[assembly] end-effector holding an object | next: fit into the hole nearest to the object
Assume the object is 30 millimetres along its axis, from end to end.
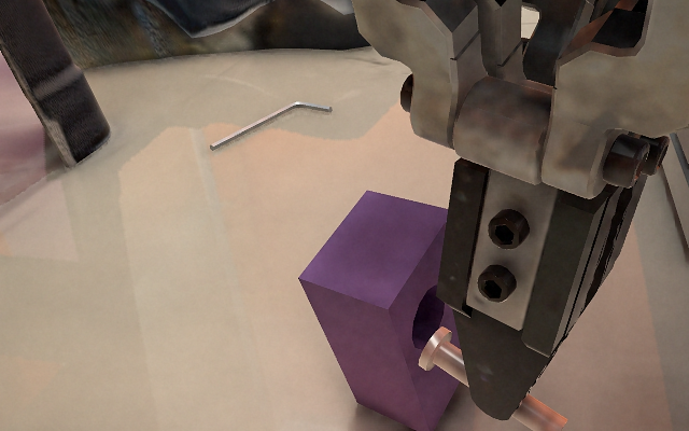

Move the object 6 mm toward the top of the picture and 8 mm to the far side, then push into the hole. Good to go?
No. Tilt the object's tail end 13 deg toward the top of the picture and 8 deg to the near side, pivoting on its leading end. Then make that move, and push it straight in.
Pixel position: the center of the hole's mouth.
(429, 317)
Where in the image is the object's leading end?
(431, 346)
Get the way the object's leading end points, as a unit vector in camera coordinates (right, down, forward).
[-0.77, -0.46, 0.44]
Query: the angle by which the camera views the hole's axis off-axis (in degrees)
67 deg
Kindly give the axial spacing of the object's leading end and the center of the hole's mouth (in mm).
6 mm
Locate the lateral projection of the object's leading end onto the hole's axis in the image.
(452, 325)
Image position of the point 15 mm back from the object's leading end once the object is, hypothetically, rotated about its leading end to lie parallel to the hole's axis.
(497, 370)
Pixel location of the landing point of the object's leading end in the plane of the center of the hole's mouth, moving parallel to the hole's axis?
(407, 337)
